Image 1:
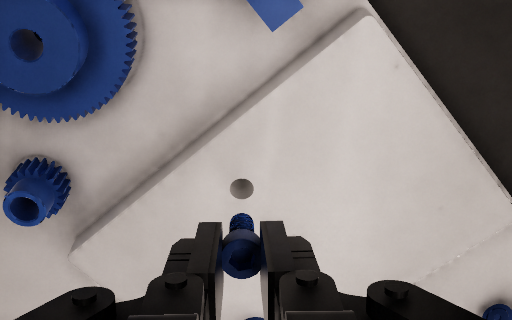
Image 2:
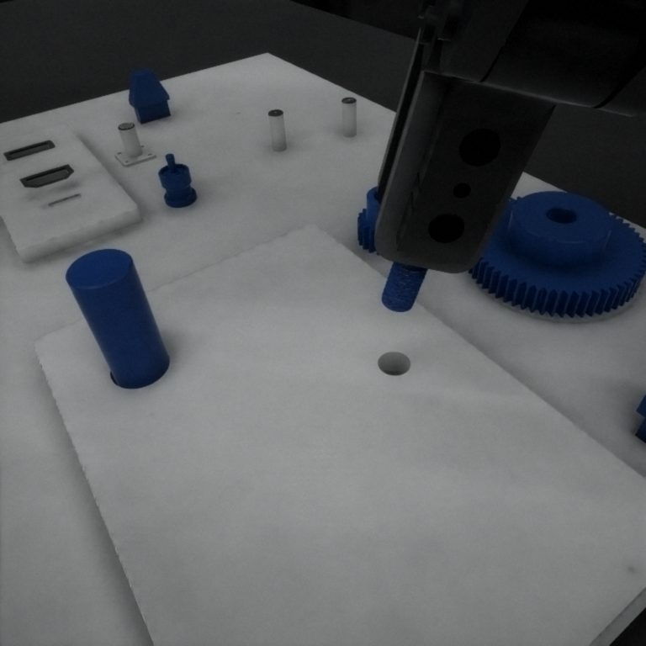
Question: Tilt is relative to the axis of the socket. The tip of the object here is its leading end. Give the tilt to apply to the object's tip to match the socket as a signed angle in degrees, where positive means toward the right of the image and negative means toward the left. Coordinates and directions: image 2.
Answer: +12°
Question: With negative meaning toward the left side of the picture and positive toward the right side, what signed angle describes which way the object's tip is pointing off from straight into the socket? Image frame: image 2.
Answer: -12°
